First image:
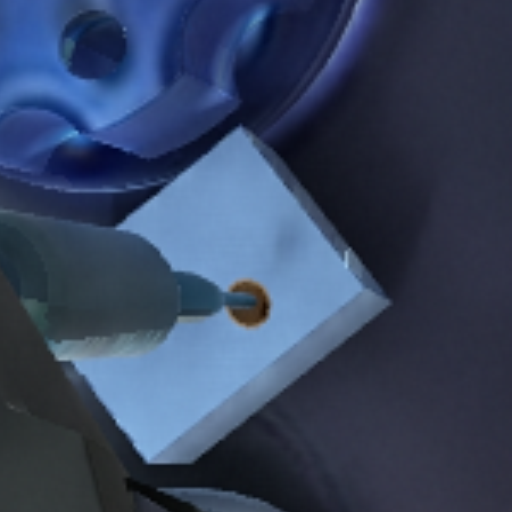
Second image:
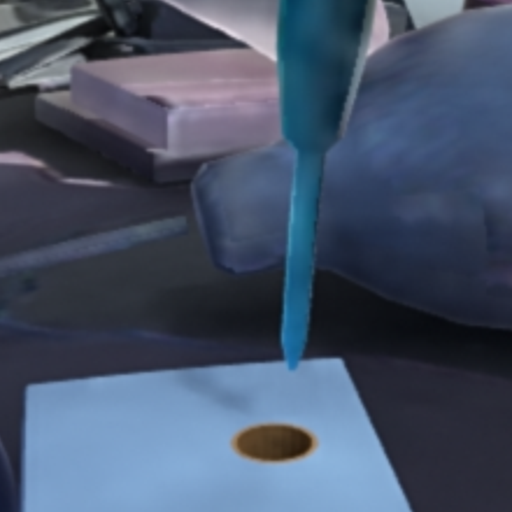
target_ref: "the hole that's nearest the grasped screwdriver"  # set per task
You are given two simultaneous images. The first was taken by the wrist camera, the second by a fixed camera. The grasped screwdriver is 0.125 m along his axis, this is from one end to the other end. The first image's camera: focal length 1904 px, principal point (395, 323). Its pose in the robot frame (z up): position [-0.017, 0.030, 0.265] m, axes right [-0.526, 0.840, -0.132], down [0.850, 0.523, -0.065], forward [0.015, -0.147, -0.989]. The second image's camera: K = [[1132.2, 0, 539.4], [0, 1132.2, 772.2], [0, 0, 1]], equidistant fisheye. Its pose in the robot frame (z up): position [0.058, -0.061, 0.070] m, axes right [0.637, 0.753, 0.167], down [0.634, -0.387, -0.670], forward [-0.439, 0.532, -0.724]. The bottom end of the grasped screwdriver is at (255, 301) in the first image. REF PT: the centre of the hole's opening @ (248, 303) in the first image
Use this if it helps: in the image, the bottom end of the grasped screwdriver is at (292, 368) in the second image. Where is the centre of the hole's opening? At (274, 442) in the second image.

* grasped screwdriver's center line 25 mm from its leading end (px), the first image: (191, 297)
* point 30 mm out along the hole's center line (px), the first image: (193, 283)
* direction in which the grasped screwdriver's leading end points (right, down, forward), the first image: [0.22, 0.01, 0.98]
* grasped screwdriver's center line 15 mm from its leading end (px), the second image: (306, 186)
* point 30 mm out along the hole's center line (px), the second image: (299, 47)
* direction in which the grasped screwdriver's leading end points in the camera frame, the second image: [-0.19, 0.59, 0.79]
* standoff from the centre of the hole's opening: 5.4 mm
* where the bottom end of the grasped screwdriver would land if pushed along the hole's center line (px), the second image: (289, 430)
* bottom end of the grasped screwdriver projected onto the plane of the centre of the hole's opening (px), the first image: (264, 304)
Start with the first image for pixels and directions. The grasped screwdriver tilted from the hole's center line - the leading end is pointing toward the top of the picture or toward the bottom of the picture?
up
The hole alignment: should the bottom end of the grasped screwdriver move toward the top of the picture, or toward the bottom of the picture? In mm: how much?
0.2 mm up
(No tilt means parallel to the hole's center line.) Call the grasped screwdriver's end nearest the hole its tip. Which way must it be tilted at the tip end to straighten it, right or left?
left
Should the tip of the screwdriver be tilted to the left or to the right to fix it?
The tip should be tilted to the left.
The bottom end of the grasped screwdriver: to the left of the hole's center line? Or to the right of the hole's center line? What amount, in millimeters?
2.1 mm right
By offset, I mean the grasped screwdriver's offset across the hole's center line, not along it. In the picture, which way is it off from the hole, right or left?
right
